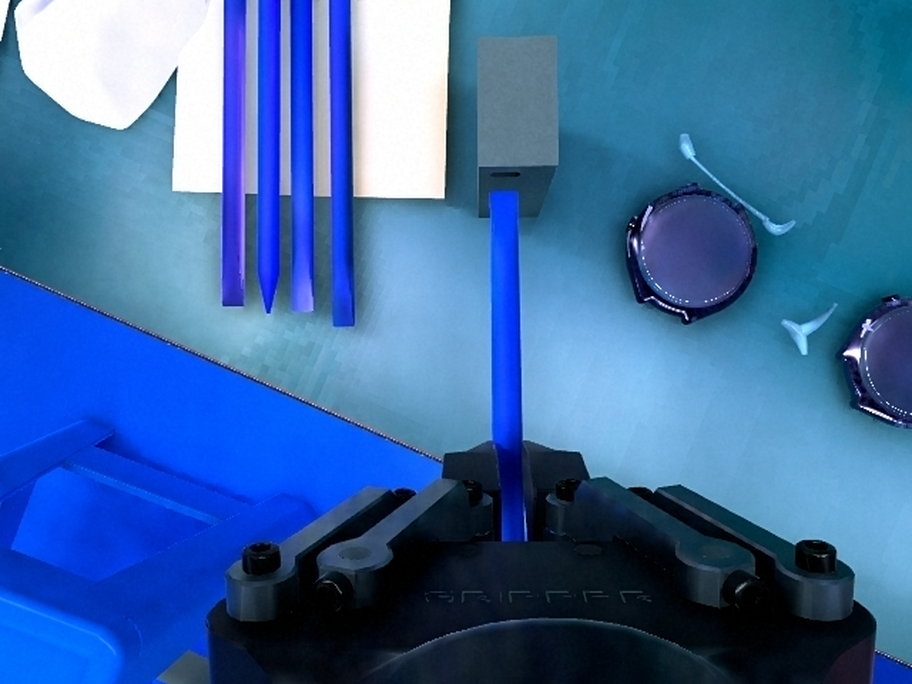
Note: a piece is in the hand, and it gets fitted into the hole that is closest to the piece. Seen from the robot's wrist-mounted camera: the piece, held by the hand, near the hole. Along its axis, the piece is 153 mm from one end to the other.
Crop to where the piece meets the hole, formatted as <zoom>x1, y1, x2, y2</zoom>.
<zoom>410, 130, 560, 280</zoom>
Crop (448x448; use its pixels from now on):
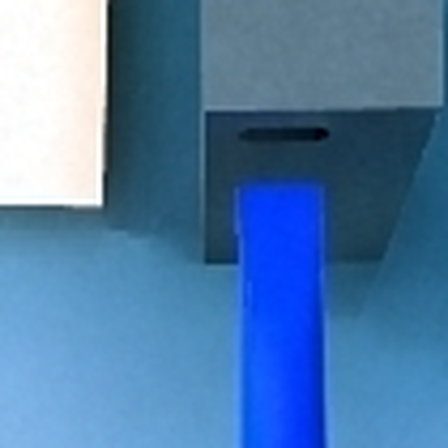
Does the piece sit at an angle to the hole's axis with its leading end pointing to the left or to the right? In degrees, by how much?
left, 0.2°
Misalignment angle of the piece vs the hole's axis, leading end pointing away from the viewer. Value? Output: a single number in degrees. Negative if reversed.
13.3
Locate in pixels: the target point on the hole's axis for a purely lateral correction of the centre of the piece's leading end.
(284,189)
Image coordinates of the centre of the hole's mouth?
(283,134)
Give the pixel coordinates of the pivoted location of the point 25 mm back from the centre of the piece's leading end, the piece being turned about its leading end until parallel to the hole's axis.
(282,436)
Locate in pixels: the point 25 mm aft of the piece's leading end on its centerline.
(283,422)
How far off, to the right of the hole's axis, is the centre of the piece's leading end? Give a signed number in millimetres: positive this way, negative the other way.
-0.4
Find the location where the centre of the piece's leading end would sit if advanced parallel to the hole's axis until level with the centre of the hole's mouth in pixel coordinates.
(279,130)
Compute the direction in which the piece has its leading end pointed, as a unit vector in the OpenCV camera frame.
[0.00, -0.96, 0.27]
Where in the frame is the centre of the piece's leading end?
(279,185)
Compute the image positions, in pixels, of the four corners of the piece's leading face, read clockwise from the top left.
(237,183), (322,181), (322,186), (238,189)
